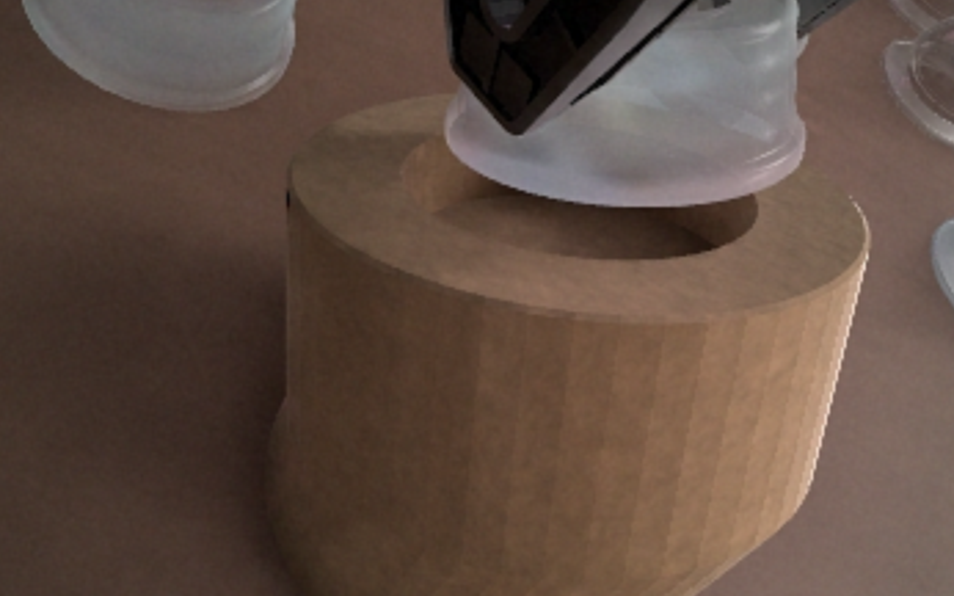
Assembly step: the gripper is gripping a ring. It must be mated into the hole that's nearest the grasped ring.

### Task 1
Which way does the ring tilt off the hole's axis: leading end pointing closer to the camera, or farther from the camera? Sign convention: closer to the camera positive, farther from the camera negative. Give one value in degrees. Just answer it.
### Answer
-1
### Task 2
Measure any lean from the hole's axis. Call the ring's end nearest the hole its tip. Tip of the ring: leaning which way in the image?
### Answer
Right
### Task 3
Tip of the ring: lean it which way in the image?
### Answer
Left
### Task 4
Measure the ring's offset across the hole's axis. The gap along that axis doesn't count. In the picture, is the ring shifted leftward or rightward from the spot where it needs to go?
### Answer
It's shifted rightward.
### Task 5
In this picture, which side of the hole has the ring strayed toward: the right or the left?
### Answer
It has strayed toward the right.
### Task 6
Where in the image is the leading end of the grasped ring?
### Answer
(623, 137)
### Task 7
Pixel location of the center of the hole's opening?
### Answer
(580, 183)
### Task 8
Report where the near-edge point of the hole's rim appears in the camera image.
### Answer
(568, 256)
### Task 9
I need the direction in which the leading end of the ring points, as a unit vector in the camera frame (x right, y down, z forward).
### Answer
[-0.03, 0.85, 0.52]
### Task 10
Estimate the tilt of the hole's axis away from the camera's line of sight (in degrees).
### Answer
69
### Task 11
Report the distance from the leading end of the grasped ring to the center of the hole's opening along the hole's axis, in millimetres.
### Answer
7
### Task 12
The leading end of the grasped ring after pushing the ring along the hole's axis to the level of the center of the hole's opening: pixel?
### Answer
(616, 187)
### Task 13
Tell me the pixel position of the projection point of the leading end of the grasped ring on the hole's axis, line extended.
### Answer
(586, 133)
